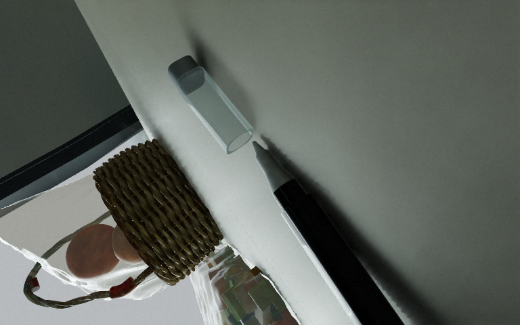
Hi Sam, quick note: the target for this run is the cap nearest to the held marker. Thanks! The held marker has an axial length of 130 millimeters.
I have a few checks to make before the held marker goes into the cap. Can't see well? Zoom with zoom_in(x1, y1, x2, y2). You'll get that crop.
zoom_in(220, 90, 340, 210)
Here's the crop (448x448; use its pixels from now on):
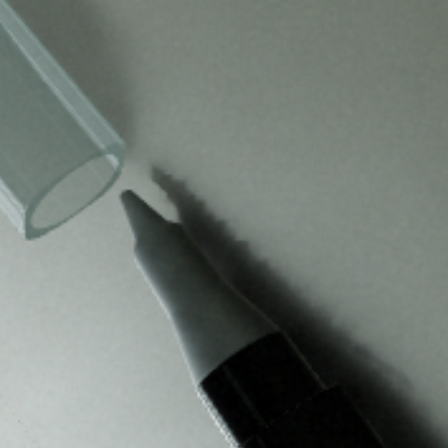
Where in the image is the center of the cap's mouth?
x=75, y=192
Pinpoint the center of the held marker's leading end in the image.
x=122, y=190
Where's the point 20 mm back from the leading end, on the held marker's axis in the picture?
x=257, y=387
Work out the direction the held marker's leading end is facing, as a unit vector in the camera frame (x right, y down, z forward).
[-0.54, -0.80, 0.27]
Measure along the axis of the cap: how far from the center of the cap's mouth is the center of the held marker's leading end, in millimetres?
1.9 mm
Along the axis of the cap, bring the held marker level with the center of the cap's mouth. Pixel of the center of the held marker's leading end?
x=109, y=174
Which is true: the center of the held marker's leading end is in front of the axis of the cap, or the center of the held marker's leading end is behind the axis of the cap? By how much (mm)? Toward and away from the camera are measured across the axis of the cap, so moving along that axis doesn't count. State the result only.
behind, 2.0 mm
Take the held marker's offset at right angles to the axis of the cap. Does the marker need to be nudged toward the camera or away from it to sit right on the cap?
Toward it
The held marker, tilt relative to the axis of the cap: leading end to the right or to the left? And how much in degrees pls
right, 5°
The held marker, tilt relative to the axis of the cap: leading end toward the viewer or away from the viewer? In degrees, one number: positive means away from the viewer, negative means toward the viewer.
2
